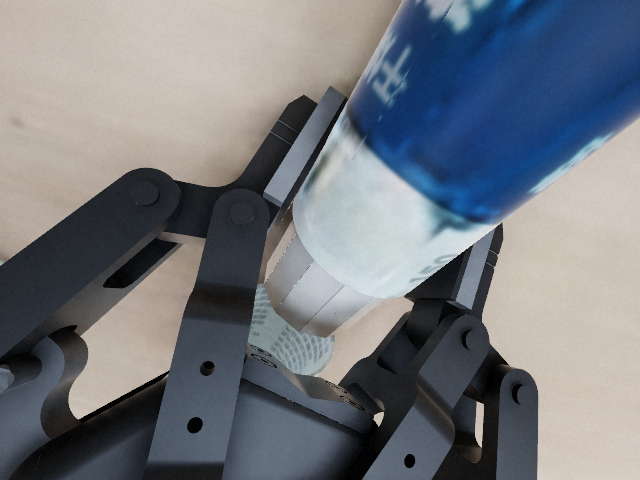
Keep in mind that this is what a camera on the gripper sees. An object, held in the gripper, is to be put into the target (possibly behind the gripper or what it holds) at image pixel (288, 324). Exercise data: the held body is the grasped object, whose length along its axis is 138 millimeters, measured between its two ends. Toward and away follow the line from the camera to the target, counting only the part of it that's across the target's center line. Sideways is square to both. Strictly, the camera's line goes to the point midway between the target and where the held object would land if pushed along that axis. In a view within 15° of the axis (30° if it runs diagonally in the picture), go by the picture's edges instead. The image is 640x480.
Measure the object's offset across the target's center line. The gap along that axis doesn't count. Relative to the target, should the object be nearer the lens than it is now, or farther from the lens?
Nearer
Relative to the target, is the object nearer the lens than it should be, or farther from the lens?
Farther
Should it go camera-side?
Yes.
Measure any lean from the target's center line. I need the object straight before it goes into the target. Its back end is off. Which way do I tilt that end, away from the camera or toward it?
Away from the camera.
